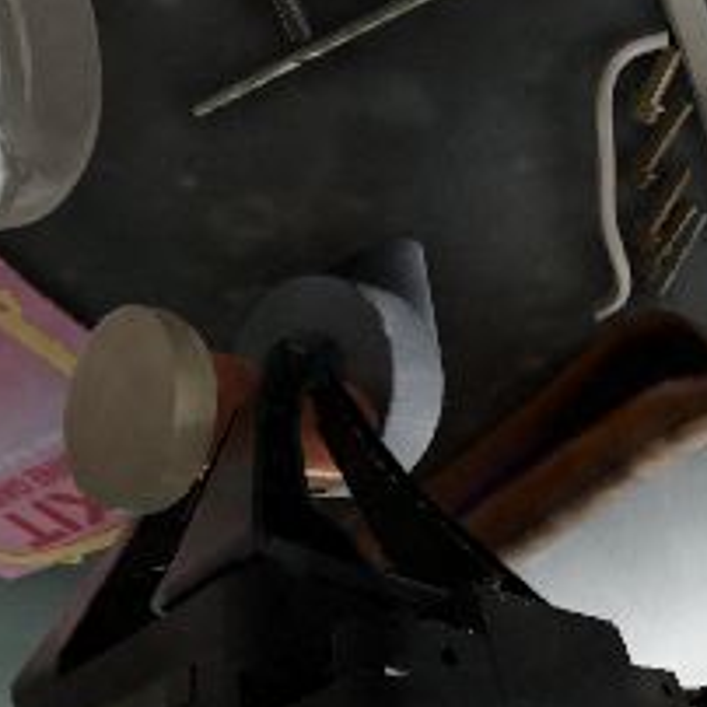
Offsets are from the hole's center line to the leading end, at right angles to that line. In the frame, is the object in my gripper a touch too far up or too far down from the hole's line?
down

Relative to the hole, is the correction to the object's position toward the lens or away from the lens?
Away from the lens

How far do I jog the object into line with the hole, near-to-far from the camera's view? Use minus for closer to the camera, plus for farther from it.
+17.6 mm

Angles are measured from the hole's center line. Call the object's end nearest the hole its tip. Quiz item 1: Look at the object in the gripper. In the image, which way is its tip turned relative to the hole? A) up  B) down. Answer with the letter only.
B

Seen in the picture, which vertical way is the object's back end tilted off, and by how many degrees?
Up, 2°

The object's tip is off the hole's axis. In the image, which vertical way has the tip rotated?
Down

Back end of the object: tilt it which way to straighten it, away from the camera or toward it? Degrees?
Toward the camera, 2°
